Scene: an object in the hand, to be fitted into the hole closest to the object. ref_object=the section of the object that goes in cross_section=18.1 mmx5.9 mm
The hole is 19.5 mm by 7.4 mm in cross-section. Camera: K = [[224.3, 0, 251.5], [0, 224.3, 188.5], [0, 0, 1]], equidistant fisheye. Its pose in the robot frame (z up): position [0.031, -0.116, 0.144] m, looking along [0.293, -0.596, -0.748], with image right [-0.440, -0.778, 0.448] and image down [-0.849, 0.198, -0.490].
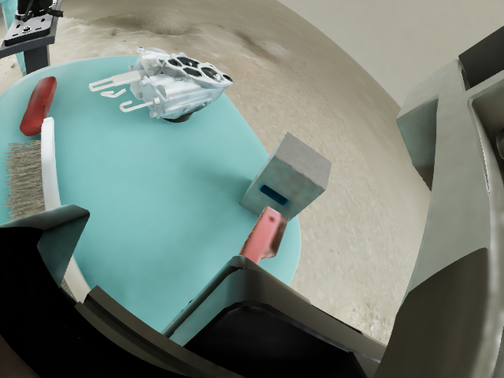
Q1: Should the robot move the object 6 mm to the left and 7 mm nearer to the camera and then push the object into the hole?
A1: No. Tilt the object's back end 5.2° further from the camera, pivoting on its leading end. Then make that move, and guide it straight in.

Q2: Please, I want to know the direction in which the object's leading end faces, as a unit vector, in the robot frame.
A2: [0.56, -0.82, -0.09]

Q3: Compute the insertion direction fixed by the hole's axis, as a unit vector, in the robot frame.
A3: [0.58, -0.81, 0.00]

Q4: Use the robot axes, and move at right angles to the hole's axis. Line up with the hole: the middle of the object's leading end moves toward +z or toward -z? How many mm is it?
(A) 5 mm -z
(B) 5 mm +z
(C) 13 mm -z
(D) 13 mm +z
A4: B

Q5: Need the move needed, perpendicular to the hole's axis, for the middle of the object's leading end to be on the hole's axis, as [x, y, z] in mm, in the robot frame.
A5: [6.7, 4.8, 4.8]

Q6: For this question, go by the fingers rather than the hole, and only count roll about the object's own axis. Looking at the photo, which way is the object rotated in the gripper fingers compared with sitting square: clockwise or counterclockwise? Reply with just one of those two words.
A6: counterclockwise

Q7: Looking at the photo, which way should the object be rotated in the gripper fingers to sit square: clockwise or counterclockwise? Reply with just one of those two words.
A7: clockwise

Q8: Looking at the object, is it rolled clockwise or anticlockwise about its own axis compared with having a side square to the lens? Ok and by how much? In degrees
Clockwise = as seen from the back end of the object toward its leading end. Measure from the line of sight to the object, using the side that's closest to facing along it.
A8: 14.8° clockwise

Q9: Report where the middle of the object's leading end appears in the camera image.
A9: (276, 212)

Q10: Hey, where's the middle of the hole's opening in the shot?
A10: (274, 195)

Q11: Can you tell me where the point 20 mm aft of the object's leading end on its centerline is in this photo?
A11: (267, 235)

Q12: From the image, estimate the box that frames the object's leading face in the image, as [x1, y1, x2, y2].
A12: [264, 204, 289, 221]

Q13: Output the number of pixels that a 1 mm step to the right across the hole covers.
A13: 1.5

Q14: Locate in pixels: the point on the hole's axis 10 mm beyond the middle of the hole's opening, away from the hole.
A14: (269, 206)

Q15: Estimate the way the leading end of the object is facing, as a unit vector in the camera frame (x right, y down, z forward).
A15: [0.36, -0.59, 0.72]

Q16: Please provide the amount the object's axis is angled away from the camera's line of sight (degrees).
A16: 46.5

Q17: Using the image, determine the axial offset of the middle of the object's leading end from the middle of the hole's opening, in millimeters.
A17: 7

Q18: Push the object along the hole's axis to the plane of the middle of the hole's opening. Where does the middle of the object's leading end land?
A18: (280, 205)

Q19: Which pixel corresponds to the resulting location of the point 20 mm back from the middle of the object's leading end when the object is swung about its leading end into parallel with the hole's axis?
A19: (266, 236)
